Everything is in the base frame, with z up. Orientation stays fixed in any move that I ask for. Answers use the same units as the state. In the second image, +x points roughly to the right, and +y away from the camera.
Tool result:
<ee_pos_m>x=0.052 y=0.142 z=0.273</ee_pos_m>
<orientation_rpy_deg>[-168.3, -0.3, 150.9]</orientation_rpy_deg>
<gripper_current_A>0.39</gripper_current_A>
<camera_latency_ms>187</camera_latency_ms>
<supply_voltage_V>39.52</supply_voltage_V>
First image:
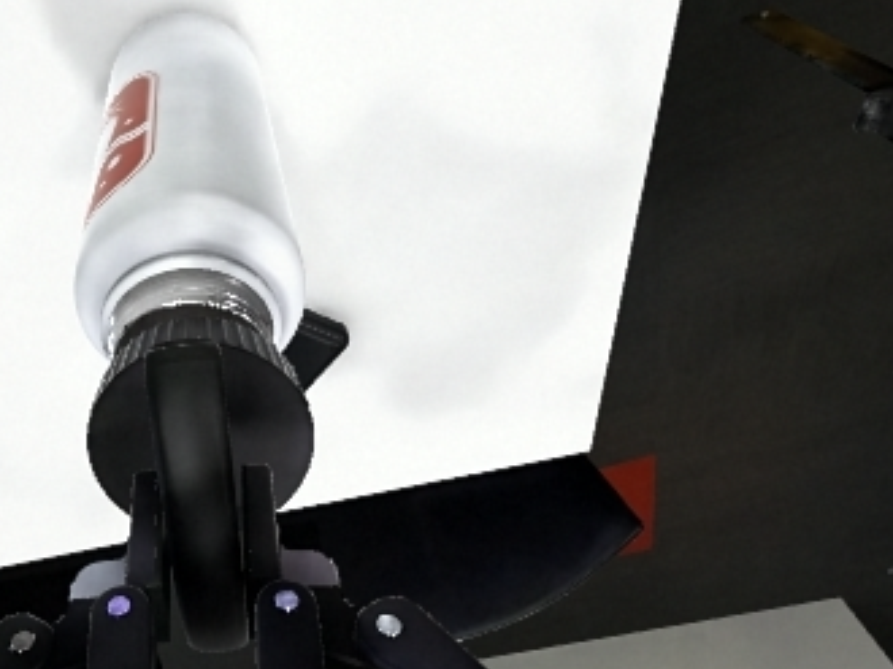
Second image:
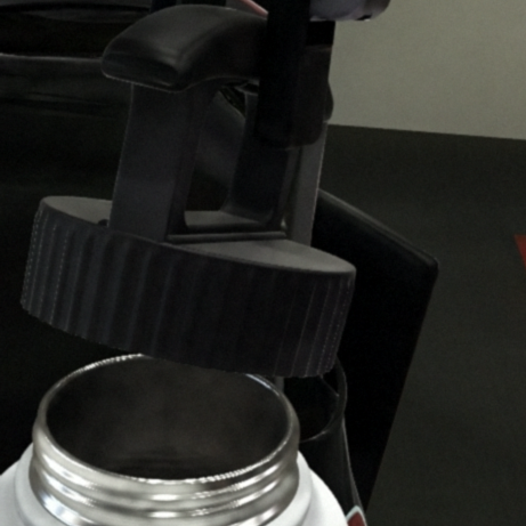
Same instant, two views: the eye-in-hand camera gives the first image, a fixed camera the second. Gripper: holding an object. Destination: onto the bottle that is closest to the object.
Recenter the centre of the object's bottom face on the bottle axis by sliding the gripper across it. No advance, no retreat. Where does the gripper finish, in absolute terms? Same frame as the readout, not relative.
x=0.051 y=0.144 z=0.273

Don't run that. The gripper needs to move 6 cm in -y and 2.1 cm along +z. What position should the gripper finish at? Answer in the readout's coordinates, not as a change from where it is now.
x=0.052 y=0.082 z=0.294
